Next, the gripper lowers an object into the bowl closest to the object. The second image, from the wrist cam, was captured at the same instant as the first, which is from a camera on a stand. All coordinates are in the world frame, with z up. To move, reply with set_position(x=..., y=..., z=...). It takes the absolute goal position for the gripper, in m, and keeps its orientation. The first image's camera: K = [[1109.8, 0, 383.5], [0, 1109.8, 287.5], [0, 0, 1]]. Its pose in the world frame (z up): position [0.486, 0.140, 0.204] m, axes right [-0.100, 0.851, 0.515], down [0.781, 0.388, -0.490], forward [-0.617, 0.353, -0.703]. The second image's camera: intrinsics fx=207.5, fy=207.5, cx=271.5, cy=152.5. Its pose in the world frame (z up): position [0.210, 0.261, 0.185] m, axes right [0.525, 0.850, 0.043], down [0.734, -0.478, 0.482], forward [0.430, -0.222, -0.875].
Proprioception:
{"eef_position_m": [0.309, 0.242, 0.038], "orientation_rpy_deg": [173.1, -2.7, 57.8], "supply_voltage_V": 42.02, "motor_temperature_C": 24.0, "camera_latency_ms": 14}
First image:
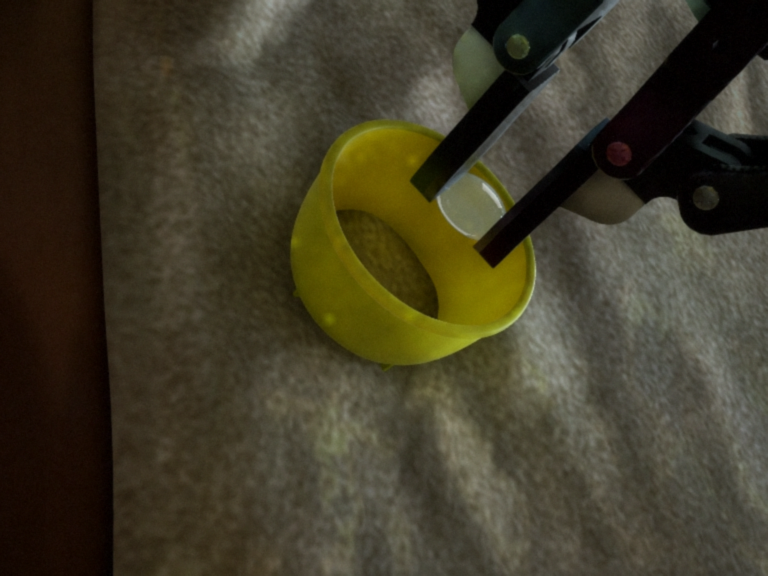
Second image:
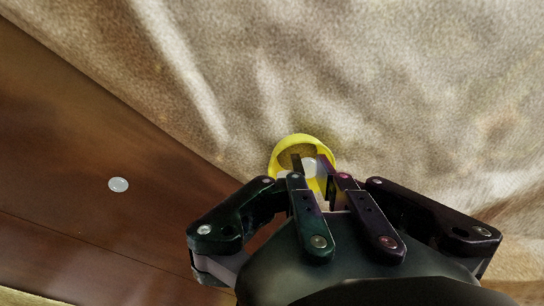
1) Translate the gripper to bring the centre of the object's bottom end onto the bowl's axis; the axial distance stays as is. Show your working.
Now at [0.309, 0.242, 0.038]
Move by [0.004, -0.006, 0.000]
x: 0.309 + 0.004 = 0.313
y: 0.242 - 0.006 = 0.236
z: 0.038 + 0.000 = 0.038
=> set_position(x=0.313, y=0.236, z=0.038)
